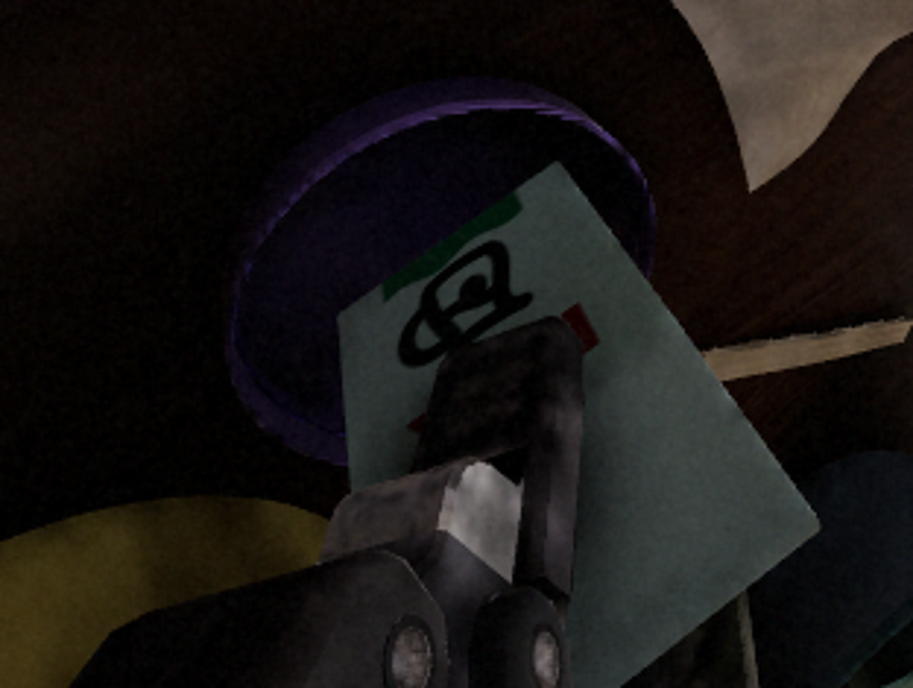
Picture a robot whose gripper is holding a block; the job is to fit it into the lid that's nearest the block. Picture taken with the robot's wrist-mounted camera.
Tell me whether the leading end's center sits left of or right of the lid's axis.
right
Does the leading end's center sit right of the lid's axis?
yes
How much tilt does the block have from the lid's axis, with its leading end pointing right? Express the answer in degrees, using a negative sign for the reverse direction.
+5
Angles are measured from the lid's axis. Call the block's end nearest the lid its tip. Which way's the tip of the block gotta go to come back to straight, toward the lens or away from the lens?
Toward
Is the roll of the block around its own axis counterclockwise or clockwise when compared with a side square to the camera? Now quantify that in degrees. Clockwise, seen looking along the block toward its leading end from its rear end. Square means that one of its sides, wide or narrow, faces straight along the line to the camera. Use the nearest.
13° counterclockwise
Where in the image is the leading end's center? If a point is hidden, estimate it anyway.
[517, 315]
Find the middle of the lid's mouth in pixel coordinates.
[468, 301]
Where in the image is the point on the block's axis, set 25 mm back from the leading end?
[551, 395]
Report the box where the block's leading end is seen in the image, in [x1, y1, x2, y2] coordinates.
[335, 155, 670, 458]
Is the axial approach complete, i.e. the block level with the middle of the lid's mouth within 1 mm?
no
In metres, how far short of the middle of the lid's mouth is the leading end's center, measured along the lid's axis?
0.0103 m
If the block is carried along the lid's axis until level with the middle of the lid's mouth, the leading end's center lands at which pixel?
[500, 285]
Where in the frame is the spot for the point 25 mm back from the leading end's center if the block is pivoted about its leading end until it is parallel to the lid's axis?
[568, 402]
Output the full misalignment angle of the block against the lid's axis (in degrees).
10
